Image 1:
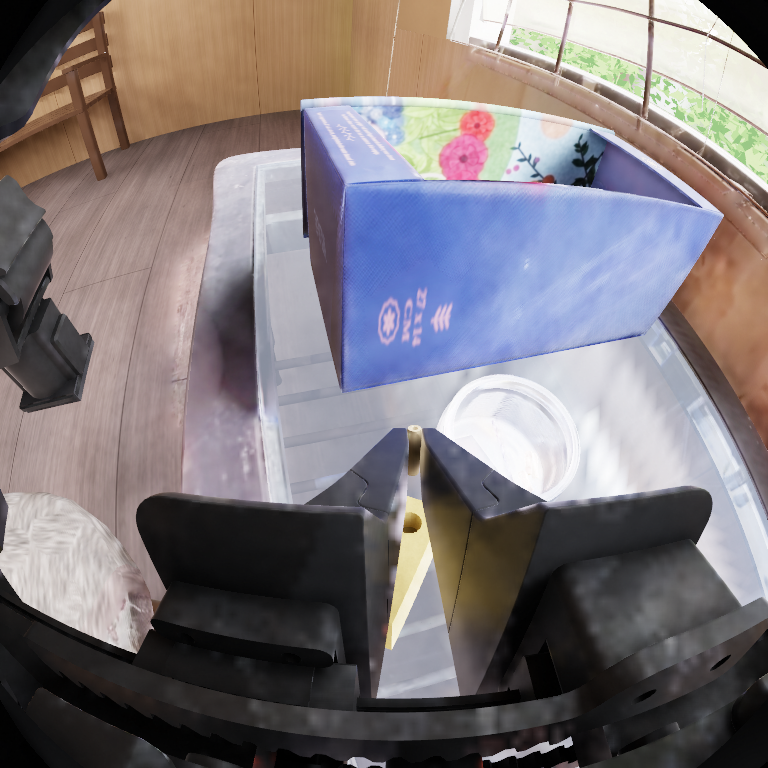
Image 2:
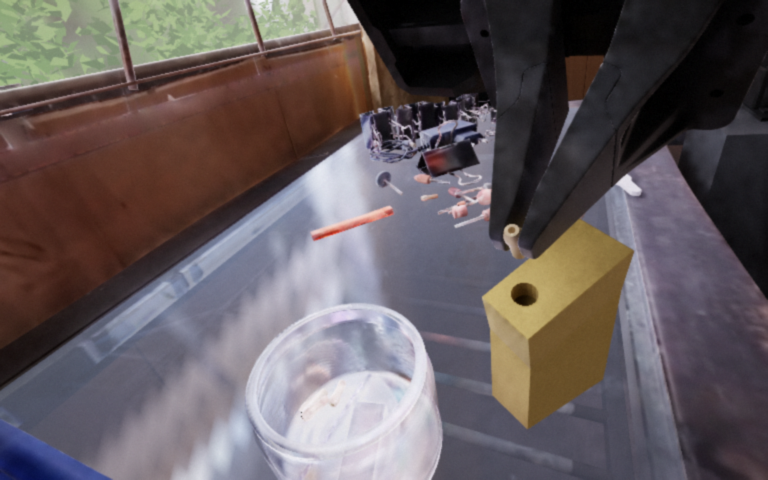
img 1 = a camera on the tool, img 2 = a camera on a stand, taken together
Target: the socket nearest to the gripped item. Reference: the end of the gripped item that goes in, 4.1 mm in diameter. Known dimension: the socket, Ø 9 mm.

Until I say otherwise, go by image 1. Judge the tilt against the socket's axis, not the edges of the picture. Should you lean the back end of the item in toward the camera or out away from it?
toward
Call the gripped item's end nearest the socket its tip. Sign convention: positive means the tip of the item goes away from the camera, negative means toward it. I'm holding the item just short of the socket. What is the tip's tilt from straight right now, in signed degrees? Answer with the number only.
-12
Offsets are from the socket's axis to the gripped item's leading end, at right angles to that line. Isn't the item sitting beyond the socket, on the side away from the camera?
Yes
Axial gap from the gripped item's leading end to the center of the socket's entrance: 25.9 mm
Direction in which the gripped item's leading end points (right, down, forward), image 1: [0.00, 0.92, 0.39]
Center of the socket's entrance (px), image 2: (524, 294)
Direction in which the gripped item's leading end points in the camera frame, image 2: [0.43, 0.43, 0.79]
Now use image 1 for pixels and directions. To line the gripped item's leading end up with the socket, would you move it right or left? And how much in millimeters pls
0.2 mm left
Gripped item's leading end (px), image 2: (519, 253)
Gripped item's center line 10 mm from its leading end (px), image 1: (413, 444)
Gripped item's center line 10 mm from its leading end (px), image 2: (514, 239)
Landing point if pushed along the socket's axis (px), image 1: (409, 521)
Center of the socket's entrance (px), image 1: (408, 522)
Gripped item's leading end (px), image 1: (412, 472)
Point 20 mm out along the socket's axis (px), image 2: (522, 263)
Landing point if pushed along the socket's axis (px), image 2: (523, 295)
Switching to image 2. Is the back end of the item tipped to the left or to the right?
left
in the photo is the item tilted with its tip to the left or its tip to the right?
right
